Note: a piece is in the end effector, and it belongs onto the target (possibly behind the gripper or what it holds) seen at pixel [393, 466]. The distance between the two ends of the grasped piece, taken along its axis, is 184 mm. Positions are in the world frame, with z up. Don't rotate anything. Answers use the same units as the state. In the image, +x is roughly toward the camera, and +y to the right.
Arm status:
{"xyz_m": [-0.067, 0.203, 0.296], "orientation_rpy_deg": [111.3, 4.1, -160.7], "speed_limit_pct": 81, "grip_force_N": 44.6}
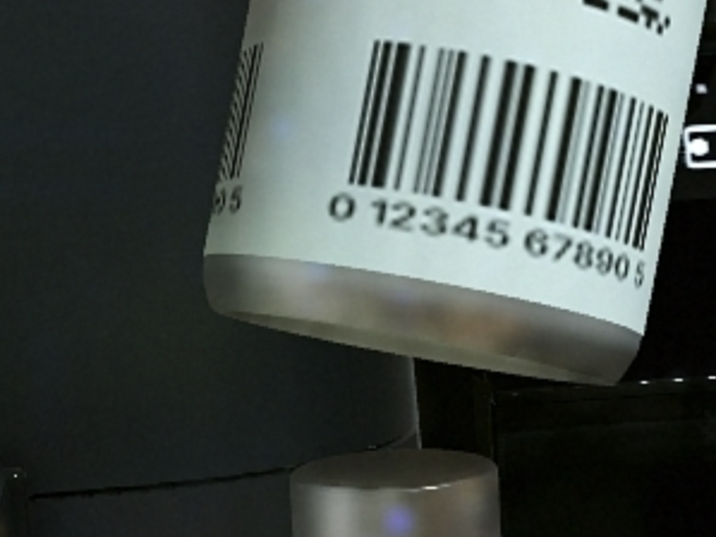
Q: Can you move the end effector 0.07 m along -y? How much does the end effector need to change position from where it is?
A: [0.000, -0.070, 0.000]
